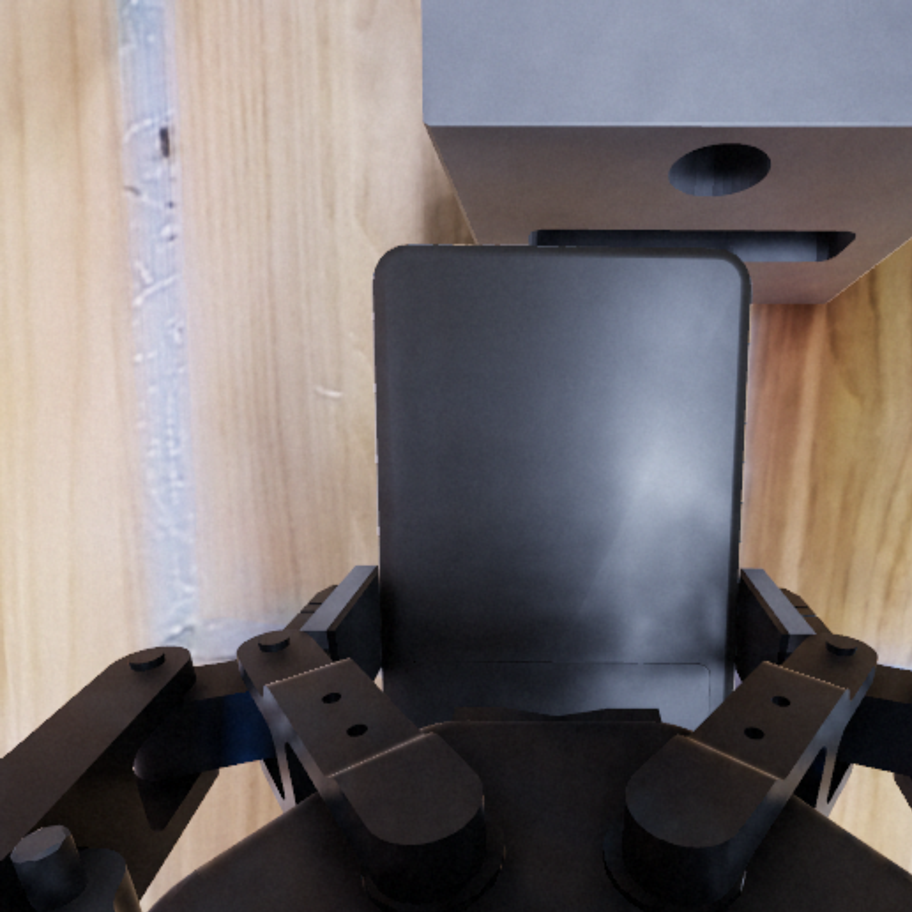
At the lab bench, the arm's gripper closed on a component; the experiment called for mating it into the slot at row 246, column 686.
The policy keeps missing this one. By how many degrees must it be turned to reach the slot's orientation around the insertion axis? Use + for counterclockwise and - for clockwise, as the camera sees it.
2°
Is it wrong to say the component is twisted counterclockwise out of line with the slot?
Yes
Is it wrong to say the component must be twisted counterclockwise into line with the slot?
No
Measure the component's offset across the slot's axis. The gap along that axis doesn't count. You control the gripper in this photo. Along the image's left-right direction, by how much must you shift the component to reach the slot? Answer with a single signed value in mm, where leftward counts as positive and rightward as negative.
-30.9 mm
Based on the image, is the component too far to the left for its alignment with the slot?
Yes
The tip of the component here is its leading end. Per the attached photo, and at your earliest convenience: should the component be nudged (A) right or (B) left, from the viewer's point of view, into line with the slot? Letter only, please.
A
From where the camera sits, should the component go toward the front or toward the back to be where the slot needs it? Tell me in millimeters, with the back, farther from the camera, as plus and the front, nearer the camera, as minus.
+38.3 mm
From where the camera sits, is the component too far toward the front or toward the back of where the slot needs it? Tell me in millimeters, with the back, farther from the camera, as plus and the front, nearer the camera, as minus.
-38.3 mm
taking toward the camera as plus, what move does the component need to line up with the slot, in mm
-38.3 mm
